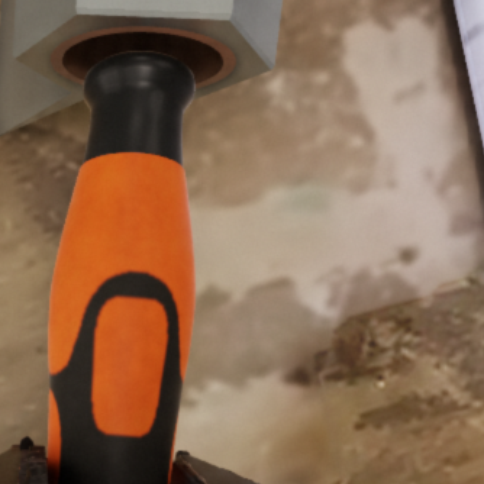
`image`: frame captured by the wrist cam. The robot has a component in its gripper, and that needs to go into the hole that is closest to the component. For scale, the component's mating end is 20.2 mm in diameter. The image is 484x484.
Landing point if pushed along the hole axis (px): (140, 62)
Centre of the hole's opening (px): (141, 64)
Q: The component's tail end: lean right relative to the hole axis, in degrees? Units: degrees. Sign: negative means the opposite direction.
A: 1
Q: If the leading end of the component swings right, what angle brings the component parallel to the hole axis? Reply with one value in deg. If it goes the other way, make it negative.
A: 1
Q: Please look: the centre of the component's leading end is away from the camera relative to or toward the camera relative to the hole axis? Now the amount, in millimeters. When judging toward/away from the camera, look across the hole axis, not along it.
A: Toward, 0.8 mm
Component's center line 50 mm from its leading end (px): (112, 425)
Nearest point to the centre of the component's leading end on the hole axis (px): (140, 74)
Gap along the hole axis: 1.4 mm
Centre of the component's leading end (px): (139, 72)
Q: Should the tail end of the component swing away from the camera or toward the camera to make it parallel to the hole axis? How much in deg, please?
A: Away, 9°
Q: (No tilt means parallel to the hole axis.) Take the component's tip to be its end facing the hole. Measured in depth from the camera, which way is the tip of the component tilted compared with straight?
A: Away from the camera
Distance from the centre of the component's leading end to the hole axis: 0.8 mm
